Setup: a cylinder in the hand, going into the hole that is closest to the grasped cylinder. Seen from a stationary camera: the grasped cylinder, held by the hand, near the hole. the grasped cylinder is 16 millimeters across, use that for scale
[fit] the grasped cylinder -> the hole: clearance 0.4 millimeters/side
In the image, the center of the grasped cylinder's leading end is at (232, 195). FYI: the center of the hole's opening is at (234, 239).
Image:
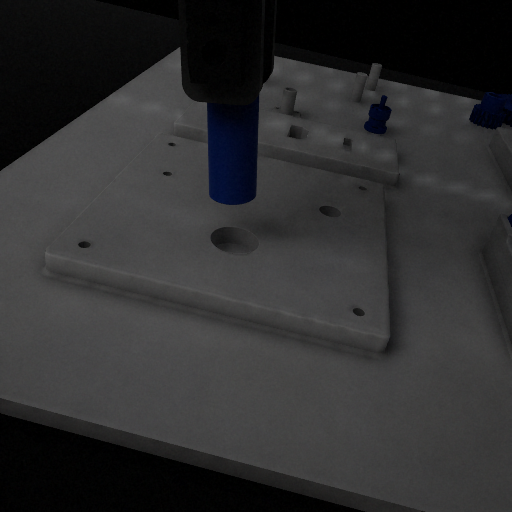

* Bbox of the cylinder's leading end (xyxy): [209, 185, 256, 205]
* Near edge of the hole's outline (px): (232, 253)
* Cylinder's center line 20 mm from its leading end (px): (232, 138)
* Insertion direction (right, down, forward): [-0.16, 0.81, 0.56]
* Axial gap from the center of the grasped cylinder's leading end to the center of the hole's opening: 17.1 mm
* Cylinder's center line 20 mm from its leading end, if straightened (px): (241, 139)
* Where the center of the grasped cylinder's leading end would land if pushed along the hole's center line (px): (226, 237)
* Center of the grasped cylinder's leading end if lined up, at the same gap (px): (241, 197)
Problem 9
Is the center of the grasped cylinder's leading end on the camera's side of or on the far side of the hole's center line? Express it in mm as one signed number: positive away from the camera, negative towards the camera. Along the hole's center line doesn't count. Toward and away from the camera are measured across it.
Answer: +0.8
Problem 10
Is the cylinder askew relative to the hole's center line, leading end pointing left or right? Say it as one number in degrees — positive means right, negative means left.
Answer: +7.8
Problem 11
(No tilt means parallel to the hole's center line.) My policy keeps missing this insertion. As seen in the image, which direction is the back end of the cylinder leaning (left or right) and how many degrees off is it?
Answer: Left, 7.8 degrees
